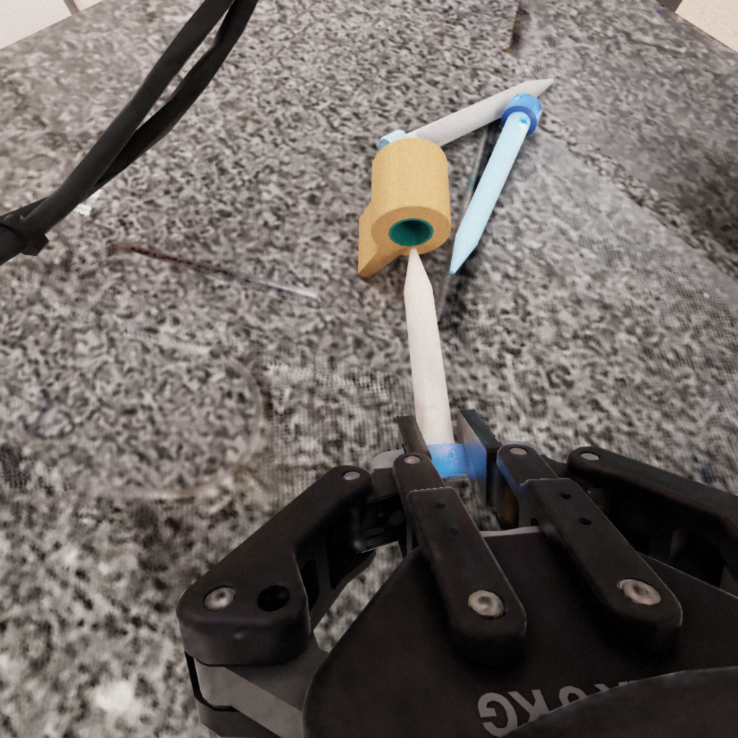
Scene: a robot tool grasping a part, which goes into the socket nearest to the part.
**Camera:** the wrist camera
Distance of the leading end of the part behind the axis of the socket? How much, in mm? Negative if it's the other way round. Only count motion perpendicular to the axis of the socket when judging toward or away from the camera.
8.4
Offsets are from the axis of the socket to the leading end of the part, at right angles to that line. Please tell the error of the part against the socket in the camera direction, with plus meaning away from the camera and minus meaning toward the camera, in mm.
+8.4 mm
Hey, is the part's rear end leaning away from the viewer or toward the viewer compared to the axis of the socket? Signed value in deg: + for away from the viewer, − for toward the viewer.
-1
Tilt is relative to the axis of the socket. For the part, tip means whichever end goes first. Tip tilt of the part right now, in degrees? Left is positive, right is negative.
+4°
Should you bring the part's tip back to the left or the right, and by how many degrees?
The right, 4°
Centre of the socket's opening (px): [410, 233]
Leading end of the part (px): [413, 250]
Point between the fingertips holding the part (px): [435, 435]
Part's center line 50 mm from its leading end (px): [424, 346]
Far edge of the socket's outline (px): [411, 244]
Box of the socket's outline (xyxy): [391, 220, 430, 244]
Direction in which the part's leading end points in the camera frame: [-0.06, -0.94, 0.34]
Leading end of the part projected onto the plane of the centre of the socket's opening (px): [413, 243]
